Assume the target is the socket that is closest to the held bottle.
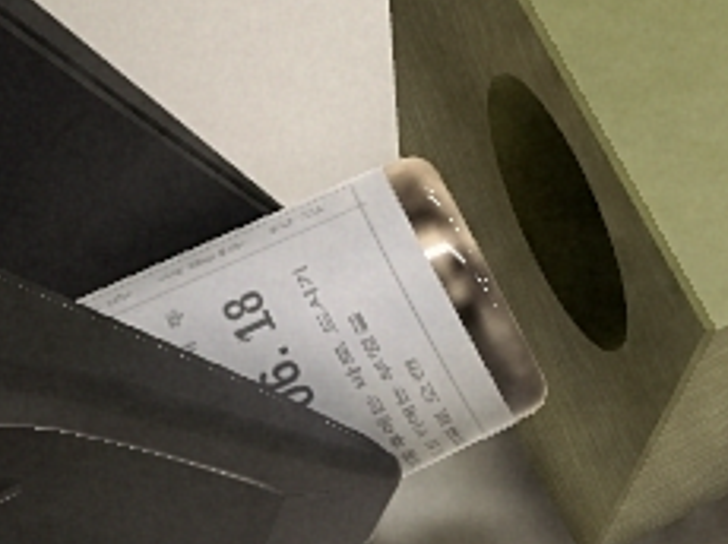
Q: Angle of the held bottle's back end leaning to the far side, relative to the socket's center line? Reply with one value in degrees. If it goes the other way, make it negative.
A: 11.3

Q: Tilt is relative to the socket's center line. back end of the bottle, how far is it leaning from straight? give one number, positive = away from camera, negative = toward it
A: +11.3°

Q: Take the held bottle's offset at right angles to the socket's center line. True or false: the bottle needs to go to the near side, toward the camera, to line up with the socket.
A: True

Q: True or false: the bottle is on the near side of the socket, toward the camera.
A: False

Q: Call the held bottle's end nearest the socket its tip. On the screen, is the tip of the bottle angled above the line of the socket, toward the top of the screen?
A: Yes

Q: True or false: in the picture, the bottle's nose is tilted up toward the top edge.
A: True

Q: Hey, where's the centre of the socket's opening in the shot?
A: x=555, y=218

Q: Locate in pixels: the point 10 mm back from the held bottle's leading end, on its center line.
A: x=383, y=328

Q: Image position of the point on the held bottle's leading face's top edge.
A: x=426, y=150

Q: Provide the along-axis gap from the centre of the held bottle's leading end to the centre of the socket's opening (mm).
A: 6.2

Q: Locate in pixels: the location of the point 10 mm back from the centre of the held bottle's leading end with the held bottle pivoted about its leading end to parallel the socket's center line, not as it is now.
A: x=381, y=322

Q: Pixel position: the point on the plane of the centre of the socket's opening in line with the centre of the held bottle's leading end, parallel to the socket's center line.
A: x=557, y=252
